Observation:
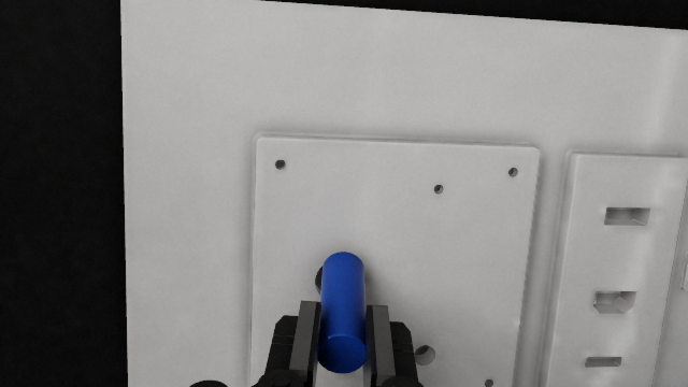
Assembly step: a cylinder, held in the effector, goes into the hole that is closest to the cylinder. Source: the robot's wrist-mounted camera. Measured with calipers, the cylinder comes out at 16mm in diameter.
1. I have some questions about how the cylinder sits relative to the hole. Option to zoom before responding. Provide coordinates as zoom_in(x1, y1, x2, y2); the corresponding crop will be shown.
zoom_in(230, 187, 430, 387)
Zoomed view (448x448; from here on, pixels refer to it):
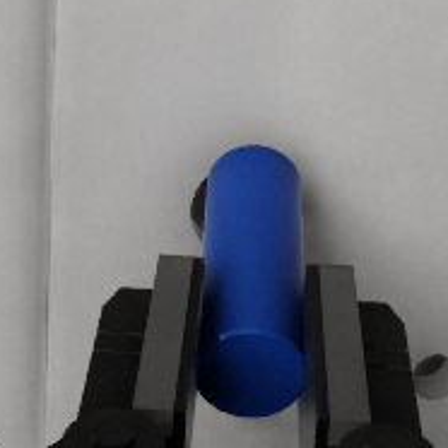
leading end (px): (254, 183)
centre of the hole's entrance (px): (241, 210)
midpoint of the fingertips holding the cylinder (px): (251, 341)
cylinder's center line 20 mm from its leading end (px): (252, 253)
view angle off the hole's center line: 22°
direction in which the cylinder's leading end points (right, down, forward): [0.01, -0.44, 0.90]
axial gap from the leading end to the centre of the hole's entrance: 0.2 cm
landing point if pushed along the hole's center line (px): (252, 178)

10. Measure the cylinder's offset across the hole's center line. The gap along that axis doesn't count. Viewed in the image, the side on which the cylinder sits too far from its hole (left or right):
Right

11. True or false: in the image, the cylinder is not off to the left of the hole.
True

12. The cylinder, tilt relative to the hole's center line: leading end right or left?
right

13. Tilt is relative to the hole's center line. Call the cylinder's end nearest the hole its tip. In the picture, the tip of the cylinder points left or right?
right

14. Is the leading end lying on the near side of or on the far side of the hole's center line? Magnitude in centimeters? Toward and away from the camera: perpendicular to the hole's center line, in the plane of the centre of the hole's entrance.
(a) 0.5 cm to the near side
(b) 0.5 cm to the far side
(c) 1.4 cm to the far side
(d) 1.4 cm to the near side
a

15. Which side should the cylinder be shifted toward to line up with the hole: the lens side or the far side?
the far side

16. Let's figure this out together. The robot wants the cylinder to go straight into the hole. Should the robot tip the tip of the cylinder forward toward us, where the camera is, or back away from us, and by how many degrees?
Back away from us, 10 degrees.
